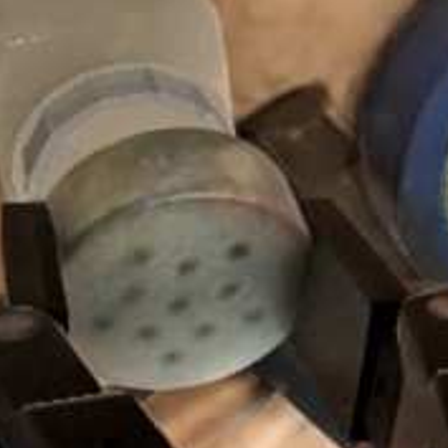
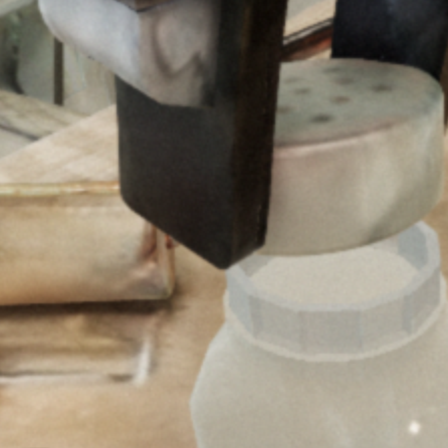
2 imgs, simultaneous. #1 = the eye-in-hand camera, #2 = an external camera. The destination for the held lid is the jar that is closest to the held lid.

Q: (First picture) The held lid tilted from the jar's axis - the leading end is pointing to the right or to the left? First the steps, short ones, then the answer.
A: Leading end at (162, 231)
10 mm back along its center line: (174, 274)
If it were straight, that would be at (176, 269)
The difference has a component of 3.7 px to the left
At about 6.82 px/mm, that's 3.7 / 6.82 = 0.5 mm
Its rear end leans asin(0.5 / 10) = 3° that way, so its leading end points to the right
Answer: Right
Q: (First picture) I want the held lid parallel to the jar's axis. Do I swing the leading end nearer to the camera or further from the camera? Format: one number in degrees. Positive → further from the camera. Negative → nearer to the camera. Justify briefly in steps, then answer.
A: Leading end at (162, 231)
10 mm back along its center line: (174, 274)
If it were straight, that would be at (176, 269)
The difference has a component of 4.0 px further from the camera
At about 5.26 px/mm, that's 4.0 / 5.26 = 0.8 mm
Its rear end leans asin(0.8 / 10) = 5° that way, so its leading end points nearer to the camera
Answer: 5
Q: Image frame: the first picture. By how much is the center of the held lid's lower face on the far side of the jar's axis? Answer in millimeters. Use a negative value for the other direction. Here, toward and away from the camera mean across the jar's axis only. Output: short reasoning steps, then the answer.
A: The first picture: leading end at (162, 231), jar at (135, 189)
The second picture: leading end at (314, 196), jar at (332, 248)
Let g be the gap along the axis, d the offset away from the first picture's camera, and s the offset to the right in the first picture
s ≈ 1.9 mm
In the first picture it looks 7.4 mm out along the axis: 0.57 g + 0.82 d - 0.01 s = 7.4
In the second picture it looks 8.1 mm out along the axis: 0.85 g + 0.18 d - 0.5 s = 8.1
Solving: g = 10.2 mm, d = 1.9 mm
Answer: 1.9
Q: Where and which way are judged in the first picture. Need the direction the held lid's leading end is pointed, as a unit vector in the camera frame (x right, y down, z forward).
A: [-0.05, -0.53, 0.85]
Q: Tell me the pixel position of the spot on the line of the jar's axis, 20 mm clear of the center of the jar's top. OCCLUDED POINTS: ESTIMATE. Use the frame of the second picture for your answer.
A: (328, 134)
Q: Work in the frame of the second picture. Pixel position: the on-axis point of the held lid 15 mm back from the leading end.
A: (304, 100)
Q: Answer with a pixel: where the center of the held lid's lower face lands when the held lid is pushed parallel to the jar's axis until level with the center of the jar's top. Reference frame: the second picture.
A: (317, 252)
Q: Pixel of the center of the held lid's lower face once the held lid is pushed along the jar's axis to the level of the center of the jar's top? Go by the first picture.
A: (150, 194)
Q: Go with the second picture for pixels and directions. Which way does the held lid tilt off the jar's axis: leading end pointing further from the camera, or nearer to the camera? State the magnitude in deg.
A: Nearer, 4°
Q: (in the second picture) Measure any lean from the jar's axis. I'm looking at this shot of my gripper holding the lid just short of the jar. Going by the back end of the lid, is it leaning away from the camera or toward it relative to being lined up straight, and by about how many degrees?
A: Away from the camera, 4°
